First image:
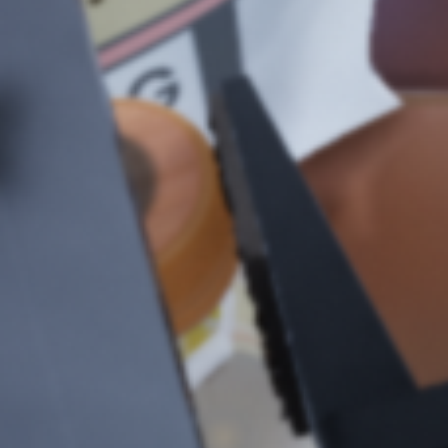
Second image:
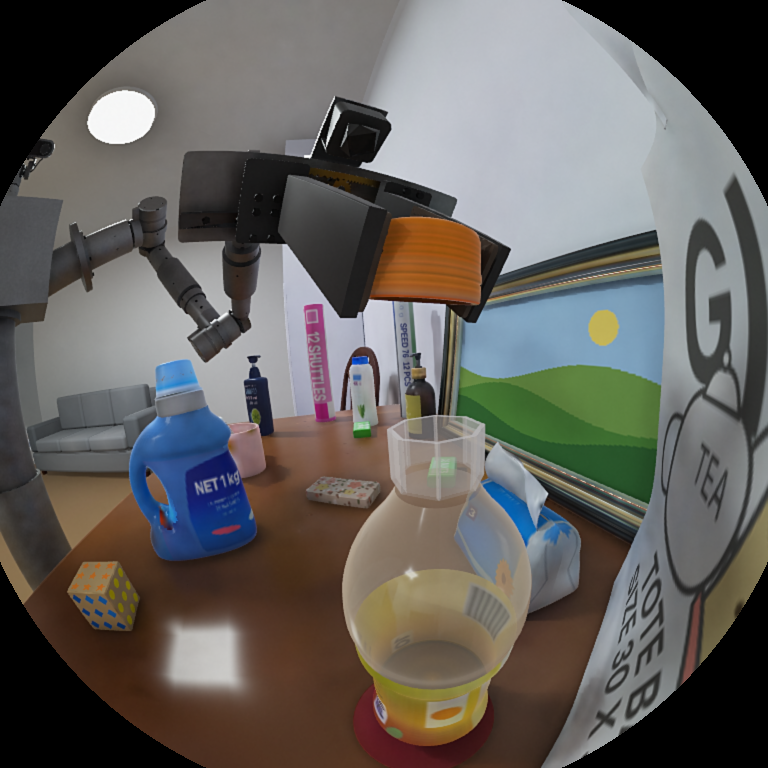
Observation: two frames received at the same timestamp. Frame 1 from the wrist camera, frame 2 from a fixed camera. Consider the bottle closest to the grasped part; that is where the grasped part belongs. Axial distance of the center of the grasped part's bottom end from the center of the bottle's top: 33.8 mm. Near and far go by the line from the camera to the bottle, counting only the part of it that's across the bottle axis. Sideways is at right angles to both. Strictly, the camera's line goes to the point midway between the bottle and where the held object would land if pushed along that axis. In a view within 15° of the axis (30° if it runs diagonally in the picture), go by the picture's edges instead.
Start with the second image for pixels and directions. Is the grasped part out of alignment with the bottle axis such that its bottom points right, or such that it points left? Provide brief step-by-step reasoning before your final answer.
Bottom at [419, 300]
10 mm back along its center line: [421, 263]
If it were straight, that would be at [416, 264]
The difference has a component of 5.0 px right
At about 3.75 px/mm, that's 5.0 / 3.75 = 1.3 mm
Its top leans asin(1.3 / 10) = 7° that way, so its bottom points left
Final answer: left
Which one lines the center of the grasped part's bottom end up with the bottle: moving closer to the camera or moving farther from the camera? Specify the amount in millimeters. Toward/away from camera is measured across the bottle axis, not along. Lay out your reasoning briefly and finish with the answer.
The second image: bottom at [419, 300], bottle at [436, 427]
The first image: bottom at [135, 253], bottle at [160, 303]
Let g be the gap along the axis, d the offset away from the second image's camera, and s the offset to the right in the second image
s ≈ -2.2 mm
In the second image it looks 33.0 mm out along the axis: 0.96 g + 0.29 d = 33.0
In the first image it looks -0.1 mm across the axis (right is positive): -0.78 d - 0.63 s = -0.1
Solving: g = 33.8 mm, d = 1.9 mm
Final answer: 1.9 mm closer
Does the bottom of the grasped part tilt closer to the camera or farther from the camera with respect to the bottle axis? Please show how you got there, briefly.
If it were straight, the grasped part would be seen about 98° from end-on
It's seen about 92° from end-on
Its top leans 98 - 92 = 6° closer to the camera, so its bottom points farther from the camera
Final answer: farther
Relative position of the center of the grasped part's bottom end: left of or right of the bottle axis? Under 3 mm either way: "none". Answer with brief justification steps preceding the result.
Bottom at [419, 300], bottle at [436, 427]
Gap along the axis ≈ 33.8 mm
Pushed straight on, it lands at [428, 425]
Its miss has a component of 8.1 px left
Scale that way ≈ 3.67 px/mm
Offset = 8.1 / 3.67 = 2.2 mm
Final answer: none
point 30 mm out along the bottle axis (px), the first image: [132, 245]
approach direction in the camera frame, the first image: [0.11, 0.35, 0.93]
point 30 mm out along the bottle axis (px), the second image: [429, 313]
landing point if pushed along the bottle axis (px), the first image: [166, 317]
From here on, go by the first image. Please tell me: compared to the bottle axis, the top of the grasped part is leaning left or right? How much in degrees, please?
0°
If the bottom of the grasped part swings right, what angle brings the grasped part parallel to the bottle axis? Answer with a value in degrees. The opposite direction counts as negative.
0
